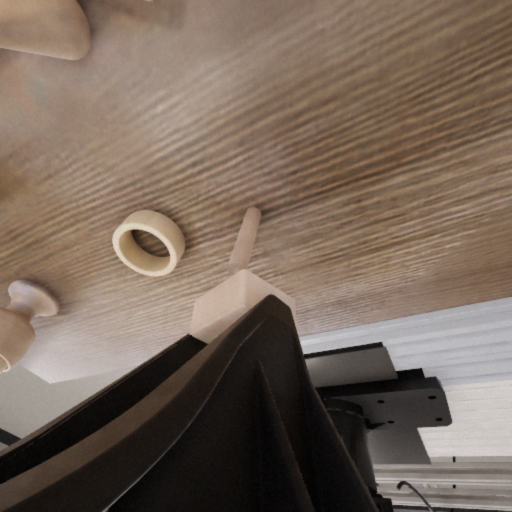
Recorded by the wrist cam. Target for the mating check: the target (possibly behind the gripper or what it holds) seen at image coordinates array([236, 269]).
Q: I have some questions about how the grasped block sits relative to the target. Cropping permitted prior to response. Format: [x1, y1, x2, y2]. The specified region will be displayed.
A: [170, 220, 330, 380]
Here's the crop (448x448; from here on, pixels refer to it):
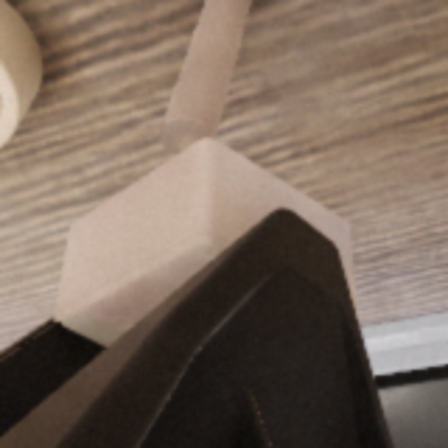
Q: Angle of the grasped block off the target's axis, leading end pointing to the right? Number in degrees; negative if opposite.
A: -9.7
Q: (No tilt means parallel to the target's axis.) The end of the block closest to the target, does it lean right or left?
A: It leans left.
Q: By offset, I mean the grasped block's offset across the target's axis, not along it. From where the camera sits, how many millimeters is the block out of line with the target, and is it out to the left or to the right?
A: 6.7 mm, to the right
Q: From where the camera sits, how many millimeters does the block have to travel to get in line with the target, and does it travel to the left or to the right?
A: 6.7 mm, to the left
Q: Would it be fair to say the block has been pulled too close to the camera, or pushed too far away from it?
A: pushed
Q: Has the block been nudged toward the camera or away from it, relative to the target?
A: Away from it
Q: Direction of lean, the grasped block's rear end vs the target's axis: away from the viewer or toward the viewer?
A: away
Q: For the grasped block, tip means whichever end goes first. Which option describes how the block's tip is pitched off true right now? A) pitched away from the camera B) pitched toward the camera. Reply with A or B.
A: B
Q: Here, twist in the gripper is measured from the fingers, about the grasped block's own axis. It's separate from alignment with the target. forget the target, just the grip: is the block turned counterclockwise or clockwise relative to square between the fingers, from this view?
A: counterclockwise
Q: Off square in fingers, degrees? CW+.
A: -6.7°
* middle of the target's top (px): (186, 139)
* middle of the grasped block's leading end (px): (209, 225)
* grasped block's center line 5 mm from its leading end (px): (208, 255)
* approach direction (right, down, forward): [0.15, -0.61, 0.78]
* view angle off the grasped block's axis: 56.9 deg
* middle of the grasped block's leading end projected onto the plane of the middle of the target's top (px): (225, 158)
